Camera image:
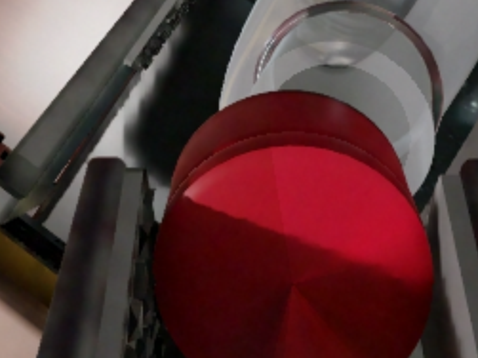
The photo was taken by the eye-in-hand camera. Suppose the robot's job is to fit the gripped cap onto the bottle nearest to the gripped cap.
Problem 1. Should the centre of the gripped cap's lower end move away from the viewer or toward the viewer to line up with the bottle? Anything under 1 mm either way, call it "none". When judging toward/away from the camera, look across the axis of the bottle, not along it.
toward

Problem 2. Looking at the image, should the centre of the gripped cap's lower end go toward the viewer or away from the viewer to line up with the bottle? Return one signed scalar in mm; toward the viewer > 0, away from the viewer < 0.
8.8

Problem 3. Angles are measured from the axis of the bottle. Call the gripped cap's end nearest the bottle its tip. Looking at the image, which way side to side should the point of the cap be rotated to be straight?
Right

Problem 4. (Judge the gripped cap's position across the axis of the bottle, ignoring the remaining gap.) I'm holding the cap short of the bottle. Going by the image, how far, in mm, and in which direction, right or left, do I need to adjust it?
3.3 mm, right

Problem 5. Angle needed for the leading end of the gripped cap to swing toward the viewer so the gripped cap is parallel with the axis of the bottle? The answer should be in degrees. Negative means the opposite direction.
3.3

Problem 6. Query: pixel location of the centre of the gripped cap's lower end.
(289, 206)

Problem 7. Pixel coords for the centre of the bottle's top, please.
(336, 134)

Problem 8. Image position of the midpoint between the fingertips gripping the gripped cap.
(290, 226)

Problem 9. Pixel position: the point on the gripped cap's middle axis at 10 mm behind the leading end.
(291, 245)

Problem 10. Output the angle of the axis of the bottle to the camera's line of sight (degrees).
21.6

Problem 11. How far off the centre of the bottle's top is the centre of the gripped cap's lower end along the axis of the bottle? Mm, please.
5.9 mm

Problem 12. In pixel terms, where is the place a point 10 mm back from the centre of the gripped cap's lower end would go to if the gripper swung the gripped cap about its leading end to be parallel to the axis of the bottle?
(276, 246)

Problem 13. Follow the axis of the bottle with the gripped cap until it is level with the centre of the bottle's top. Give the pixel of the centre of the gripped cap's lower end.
(295, 185)
